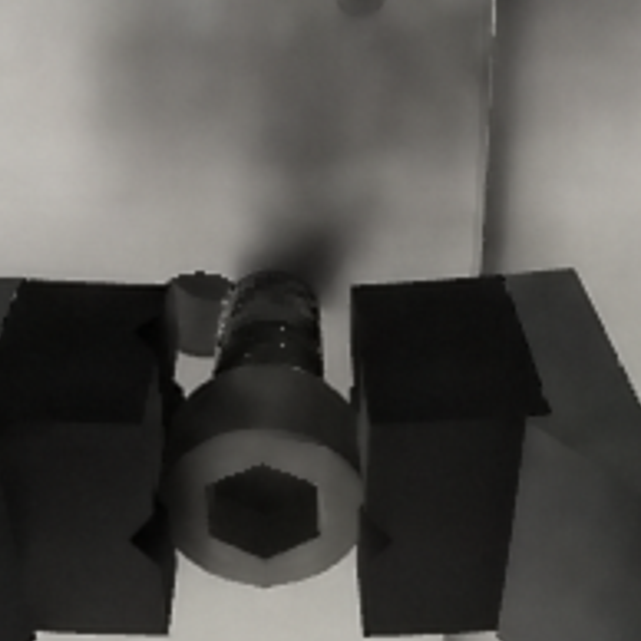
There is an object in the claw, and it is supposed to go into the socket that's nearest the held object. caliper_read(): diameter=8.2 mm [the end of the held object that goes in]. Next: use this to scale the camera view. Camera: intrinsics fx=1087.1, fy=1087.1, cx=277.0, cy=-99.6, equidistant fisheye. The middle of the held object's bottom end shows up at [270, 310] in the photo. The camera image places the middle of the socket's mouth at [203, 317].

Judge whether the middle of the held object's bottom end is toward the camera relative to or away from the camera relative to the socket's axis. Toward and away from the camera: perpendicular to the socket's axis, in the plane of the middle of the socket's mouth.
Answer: toward

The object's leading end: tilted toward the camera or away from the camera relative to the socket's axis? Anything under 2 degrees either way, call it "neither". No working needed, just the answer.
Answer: away
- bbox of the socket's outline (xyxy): [151, 274, 255, 357]
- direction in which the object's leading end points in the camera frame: [0.01, -0.09, 1.00]
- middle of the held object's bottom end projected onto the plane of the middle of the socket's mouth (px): [271, 305]
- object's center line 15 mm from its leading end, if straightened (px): [262, 426]
